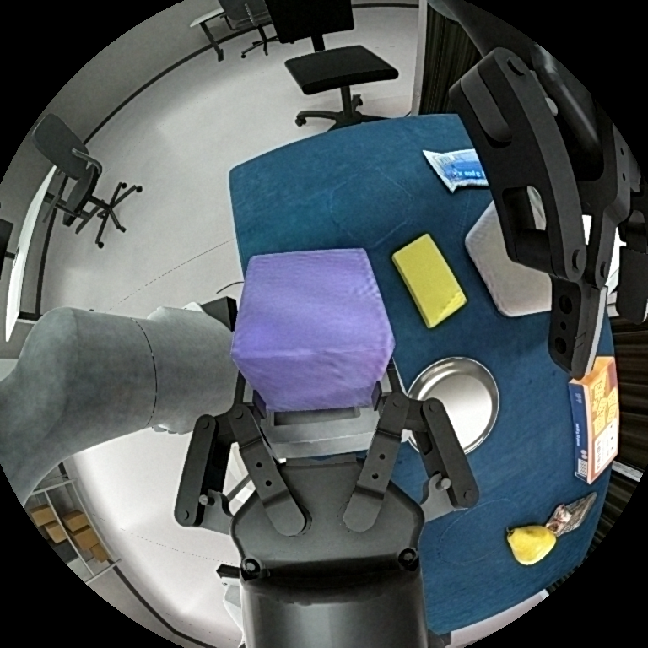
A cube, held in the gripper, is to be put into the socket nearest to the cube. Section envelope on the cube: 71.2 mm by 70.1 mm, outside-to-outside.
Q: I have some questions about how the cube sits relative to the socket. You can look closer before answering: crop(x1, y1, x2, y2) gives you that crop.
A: crop(180, 230, 450, 500)
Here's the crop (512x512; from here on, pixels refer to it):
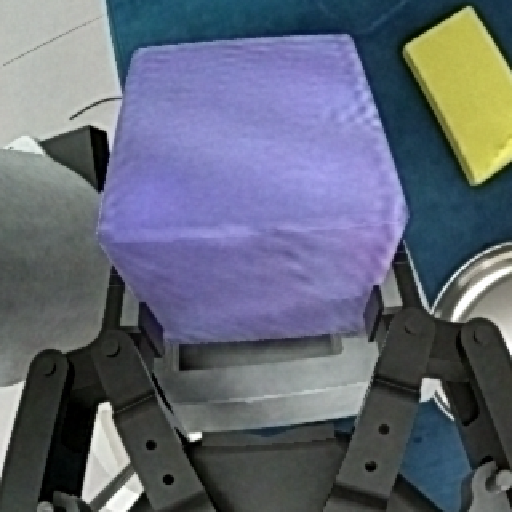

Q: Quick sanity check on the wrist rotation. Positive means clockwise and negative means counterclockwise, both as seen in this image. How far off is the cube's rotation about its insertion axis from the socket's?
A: 2°

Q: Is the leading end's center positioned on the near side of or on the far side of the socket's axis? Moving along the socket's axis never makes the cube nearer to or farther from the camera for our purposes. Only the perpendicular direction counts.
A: Near side

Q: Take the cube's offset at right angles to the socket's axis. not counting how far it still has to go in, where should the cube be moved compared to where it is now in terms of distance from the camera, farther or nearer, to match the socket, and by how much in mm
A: farther, 3.3 mm

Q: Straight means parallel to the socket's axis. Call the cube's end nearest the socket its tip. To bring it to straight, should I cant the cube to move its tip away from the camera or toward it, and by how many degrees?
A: Tip toward the camera, 10°

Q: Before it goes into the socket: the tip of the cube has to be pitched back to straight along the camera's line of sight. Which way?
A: Toward the lens

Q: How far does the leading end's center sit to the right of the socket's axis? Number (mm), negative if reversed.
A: 6.8
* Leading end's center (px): [258, 252]
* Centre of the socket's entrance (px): [246, 290]
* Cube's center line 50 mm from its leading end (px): [250, 169]
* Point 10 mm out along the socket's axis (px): [244, 276]
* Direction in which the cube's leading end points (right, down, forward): [0.02, 0.62, 0.78]
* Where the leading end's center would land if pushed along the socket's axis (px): [263, 294]
